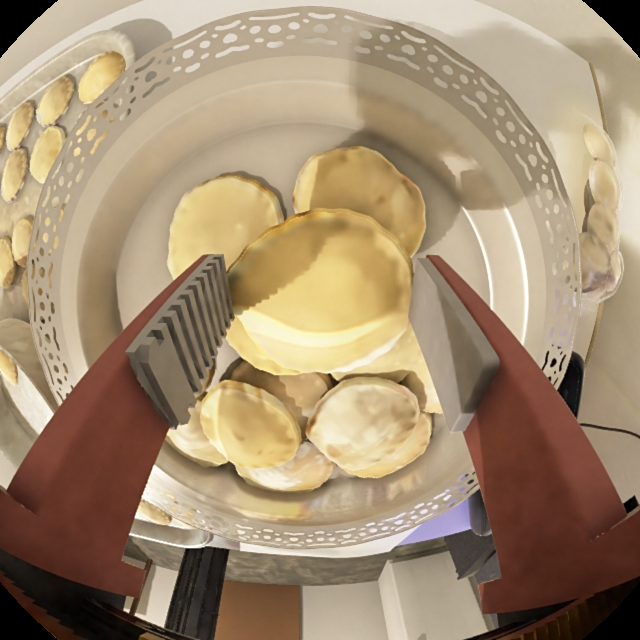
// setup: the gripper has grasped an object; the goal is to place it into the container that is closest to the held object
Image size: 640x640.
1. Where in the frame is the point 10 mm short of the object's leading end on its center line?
(317, 310)
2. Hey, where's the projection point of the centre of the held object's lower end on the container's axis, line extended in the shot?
(298, 367)
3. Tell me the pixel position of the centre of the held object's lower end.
(319, 298)
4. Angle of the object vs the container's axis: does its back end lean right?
No
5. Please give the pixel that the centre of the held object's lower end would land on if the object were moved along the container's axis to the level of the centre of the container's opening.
(317, 284)
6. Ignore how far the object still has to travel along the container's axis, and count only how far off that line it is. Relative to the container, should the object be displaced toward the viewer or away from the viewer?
Away from the viewer
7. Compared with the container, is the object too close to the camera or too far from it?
Too close
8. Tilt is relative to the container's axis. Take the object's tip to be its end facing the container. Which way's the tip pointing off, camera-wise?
Toward the camera.
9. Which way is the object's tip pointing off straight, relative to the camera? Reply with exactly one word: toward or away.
toward
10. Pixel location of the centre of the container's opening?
(300, 342)
